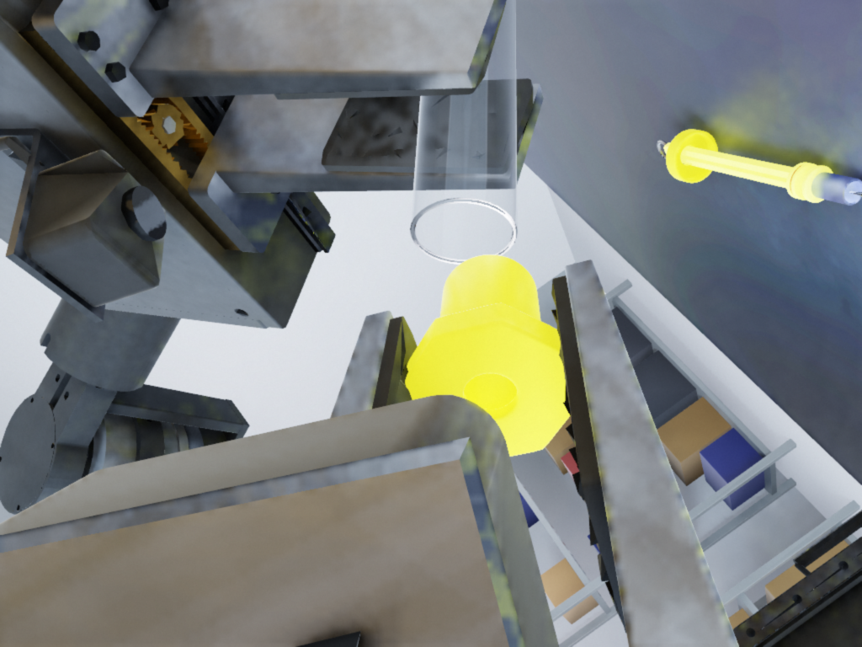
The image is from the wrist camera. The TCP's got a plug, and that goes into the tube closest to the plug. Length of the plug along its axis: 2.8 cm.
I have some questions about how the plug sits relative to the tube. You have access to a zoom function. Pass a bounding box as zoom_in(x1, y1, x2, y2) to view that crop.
zoom_in(220, 120, 650, 550)
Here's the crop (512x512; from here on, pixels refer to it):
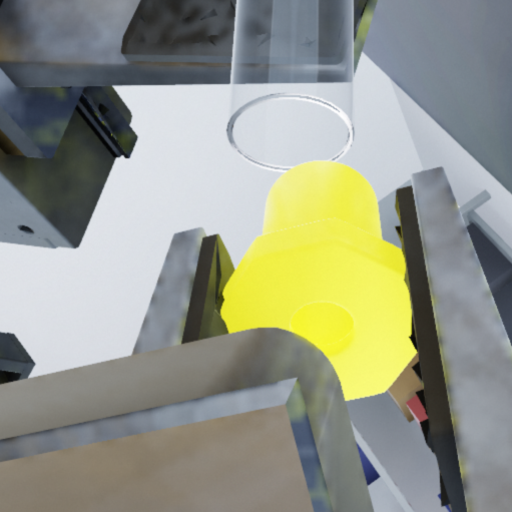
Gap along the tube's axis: 11.4 mm
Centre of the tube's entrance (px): (290, 136)
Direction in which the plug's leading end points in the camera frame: [0.06, -0.53, 0.85]
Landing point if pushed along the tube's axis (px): (322, 144)

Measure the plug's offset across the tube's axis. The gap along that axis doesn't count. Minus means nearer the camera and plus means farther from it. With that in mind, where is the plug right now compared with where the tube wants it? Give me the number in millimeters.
+1.8 mm

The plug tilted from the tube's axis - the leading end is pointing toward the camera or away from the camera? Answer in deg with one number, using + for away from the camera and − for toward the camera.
27.7

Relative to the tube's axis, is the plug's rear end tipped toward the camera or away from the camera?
Toward

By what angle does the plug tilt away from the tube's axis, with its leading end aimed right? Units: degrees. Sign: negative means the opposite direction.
0.0
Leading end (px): (321, 209)
